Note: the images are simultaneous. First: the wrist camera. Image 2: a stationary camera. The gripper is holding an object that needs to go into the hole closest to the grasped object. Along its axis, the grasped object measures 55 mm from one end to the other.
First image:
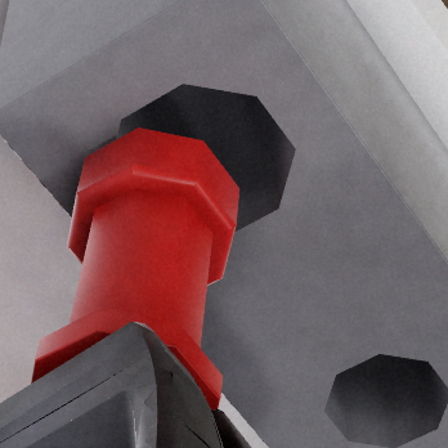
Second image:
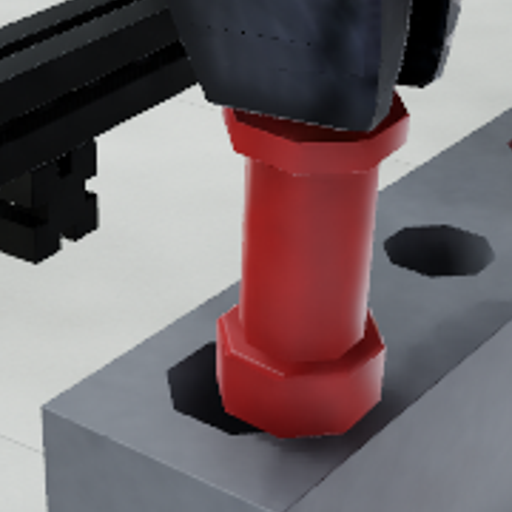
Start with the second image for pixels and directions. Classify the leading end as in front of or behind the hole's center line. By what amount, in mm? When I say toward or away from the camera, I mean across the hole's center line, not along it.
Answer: in front, 3.7 mm

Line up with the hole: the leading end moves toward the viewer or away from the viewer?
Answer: away

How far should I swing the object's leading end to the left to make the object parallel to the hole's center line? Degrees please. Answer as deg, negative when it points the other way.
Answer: -1

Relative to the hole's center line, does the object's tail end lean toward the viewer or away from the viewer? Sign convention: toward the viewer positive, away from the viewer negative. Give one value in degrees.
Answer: 5
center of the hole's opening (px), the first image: [201, 165]
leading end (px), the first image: [157, 194]
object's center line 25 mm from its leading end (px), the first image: [136, 319]
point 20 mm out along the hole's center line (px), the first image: [203, 262]
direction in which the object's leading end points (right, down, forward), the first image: [0.11, -0.55, 0.83]
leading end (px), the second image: [296, 392]
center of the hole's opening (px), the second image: [255, 384]
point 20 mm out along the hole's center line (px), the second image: [258, 242]
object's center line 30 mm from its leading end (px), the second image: [310, 179]
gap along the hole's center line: 1.3 mm
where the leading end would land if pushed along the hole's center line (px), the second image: [296, 401]
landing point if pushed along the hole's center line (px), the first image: [157, 188]
